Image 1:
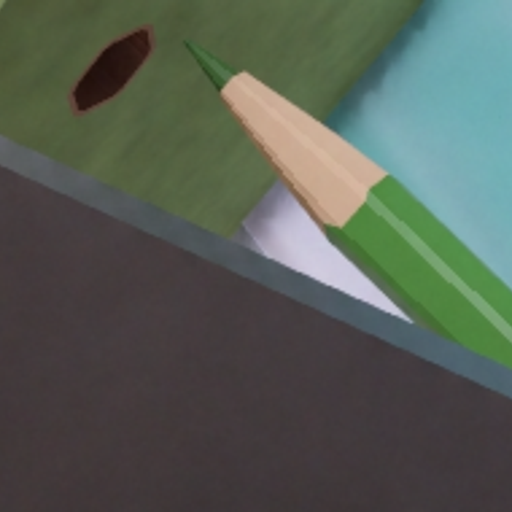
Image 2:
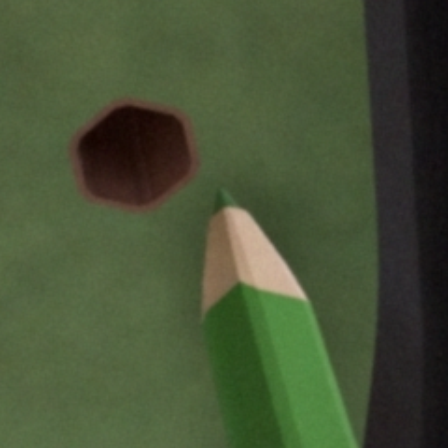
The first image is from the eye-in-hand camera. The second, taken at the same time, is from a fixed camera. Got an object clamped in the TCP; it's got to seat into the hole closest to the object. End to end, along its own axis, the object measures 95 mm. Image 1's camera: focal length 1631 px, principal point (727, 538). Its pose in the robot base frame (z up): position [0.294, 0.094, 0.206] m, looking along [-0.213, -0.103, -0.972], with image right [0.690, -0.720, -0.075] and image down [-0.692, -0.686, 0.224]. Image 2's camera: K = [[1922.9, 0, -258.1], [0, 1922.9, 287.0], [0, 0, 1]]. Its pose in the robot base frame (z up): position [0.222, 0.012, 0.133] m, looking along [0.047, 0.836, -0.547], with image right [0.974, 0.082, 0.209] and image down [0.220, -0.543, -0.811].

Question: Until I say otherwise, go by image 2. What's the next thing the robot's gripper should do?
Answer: Shift the object 6 mm left and 3 mm to the near side. Then guide it straight in.
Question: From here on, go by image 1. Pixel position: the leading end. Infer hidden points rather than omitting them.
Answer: (186, 40)
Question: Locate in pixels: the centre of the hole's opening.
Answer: (112, 70)
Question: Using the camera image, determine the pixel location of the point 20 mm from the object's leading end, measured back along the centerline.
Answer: (361, 209)
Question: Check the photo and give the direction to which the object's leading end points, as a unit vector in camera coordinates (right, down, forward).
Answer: [-0.72, -0.69, -0.08]
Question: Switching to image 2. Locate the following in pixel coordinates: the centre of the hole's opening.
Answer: (133, 156)
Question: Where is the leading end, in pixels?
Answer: (220, 190)
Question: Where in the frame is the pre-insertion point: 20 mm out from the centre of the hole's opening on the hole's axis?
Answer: (161, 297)
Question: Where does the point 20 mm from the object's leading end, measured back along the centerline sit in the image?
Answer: (259, 333)
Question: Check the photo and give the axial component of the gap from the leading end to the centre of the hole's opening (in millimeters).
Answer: 3
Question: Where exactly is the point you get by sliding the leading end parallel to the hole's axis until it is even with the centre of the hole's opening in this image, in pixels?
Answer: (214, 169)
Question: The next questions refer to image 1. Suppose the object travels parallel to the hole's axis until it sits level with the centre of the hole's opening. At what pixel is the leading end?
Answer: (156, 12)
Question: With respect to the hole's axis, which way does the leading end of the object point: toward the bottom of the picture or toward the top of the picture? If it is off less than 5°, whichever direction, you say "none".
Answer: none
